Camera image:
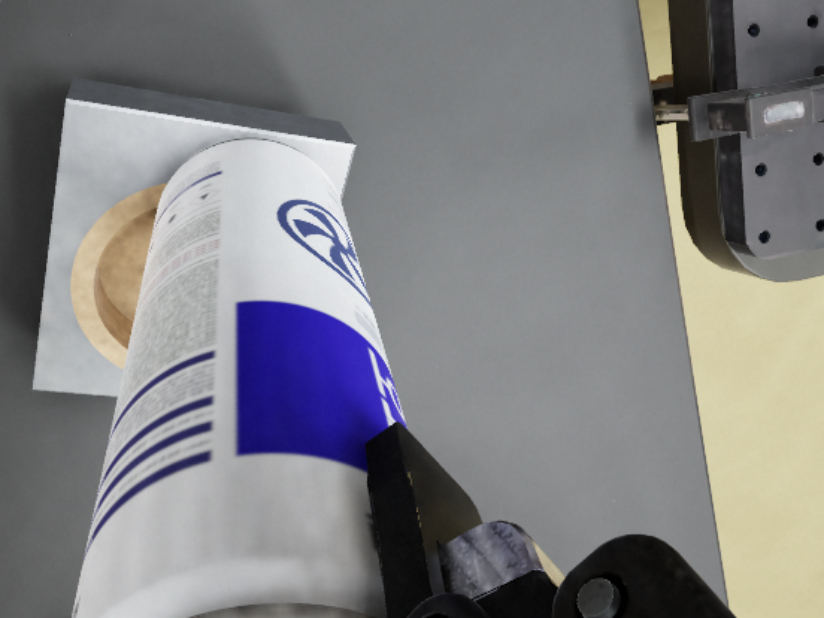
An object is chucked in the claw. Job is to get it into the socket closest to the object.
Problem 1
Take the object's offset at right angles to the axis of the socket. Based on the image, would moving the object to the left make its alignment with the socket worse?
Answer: No

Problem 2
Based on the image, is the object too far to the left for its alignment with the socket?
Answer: No

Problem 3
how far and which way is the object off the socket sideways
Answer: 23.3 mm right

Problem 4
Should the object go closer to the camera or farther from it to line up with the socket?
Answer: Farther

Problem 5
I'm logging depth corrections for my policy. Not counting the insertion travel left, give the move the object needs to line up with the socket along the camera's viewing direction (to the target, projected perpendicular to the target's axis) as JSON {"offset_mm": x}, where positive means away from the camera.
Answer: {"offset_mm": 23.5}

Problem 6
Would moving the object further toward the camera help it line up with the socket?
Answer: No

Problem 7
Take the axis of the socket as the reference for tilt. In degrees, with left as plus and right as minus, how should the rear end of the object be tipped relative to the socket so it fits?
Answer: -5°
